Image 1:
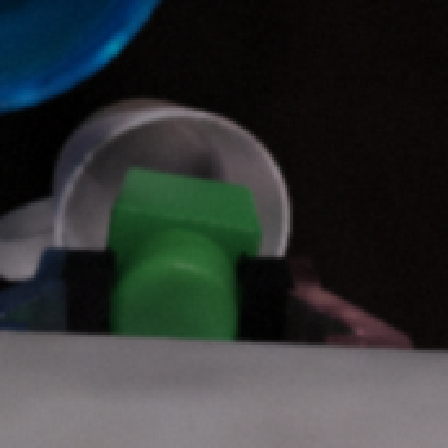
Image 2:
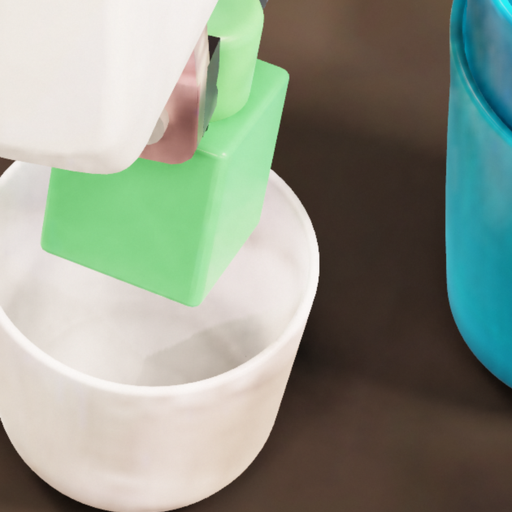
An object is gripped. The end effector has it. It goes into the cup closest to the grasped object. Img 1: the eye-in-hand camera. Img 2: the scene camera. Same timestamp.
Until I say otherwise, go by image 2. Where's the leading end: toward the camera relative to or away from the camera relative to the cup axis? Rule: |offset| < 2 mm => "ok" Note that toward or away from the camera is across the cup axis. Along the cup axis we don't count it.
ok
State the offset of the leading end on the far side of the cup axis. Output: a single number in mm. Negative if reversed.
-0.2
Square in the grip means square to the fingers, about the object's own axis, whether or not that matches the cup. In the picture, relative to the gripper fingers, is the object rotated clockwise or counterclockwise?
It's rotated clockwise.
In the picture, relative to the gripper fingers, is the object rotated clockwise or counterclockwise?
It's rotated clockwise.
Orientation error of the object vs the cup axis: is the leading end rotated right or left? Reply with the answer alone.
left
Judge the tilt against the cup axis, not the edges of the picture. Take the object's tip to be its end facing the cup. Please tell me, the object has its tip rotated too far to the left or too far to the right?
Too far to the left.
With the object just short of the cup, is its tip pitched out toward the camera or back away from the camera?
Out toward the camera
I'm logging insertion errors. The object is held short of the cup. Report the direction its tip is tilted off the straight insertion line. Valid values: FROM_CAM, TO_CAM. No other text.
TO_CAM
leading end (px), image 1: [179, 235]
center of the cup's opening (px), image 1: [174, 230]
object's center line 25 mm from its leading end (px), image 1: [176, 269]
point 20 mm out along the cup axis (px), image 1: [194, 257]
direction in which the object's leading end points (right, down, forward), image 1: [0.09, -0.23, 0.97]
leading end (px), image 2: [150, 236]
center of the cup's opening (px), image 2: [147, 252]
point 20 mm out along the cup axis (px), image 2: [152, 185]
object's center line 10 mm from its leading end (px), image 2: [158, 193]
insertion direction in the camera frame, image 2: [-0.14, 0.58, 0.80]
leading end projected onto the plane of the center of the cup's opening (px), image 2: [149, 253]
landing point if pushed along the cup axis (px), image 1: [174, 228]
